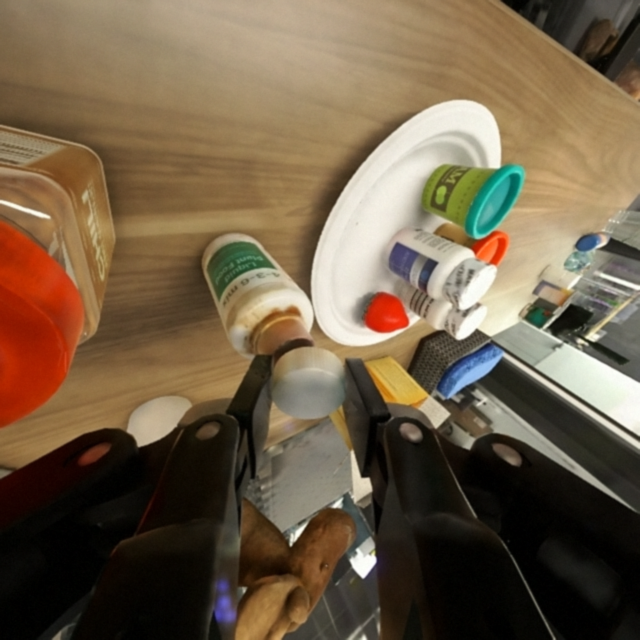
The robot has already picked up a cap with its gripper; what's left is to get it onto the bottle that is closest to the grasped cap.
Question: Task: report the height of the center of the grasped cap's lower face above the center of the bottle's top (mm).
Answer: 11.5 mm
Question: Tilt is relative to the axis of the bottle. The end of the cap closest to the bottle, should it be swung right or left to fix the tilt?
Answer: It should be swung left.
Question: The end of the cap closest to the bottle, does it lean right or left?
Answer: It leans right.
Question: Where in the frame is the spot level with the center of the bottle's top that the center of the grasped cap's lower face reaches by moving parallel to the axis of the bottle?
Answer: [296, 353]
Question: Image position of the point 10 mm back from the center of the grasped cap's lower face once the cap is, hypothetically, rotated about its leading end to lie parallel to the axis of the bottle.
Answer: [322, 392]
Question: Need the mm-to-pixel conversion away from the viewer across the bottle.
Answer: 1.4
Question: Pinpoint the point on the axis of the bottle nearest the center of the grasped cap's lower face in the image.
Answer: [305, 376]
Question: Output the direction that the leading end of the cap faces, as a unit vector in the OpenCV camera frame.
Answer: [-0.04, -0.54, 0.84]
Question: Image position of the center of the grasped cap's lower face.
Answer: [309, 372]
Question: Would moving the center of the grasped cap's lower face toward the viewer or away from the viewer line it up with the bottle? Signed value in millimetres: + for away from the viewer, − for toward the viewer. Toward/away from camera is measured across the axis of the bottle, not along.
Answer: 0.7
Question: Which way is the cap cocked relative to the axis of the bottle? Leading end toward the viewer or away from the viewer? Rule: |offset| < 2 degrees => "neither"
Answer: Away
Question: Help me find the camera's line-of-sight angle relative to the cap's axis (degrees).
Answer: 46 degrees
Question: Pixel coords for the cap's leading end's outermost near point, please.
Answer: [298, 347]
